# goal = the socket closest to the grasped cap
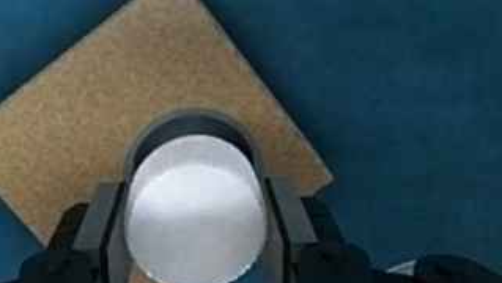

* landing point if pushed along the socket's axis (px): (194,159)
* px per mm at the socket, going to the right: 3.4
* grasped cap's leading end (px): (194,195)
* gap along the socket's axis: 28.7 mm
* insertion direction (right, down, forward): [-0.01, -0.25, 0.97]
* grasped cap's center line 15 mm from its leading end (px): (195,219)
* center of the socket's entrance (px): (193,175)
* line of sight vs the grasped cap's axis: 21°
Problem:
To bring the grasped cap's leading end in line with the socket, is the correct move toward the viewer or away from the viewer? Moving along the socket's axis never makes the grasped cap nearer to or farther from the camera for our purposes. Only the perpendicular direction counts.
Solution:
away
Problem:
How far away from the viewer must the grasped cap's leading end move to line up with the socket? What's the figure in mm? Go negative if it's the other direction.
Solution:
5.1
